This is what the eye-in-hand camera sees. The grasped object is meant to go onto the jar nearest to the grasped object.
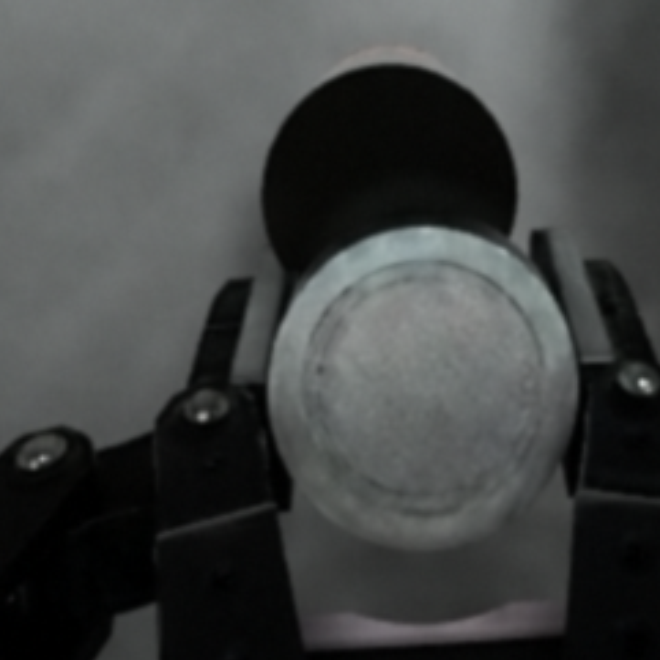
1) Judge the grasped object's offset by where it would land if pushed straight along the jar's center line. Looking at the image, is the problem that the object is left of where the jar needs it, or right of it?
It's right of it.
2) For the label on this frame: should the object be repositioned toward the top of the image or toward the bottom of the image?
Top
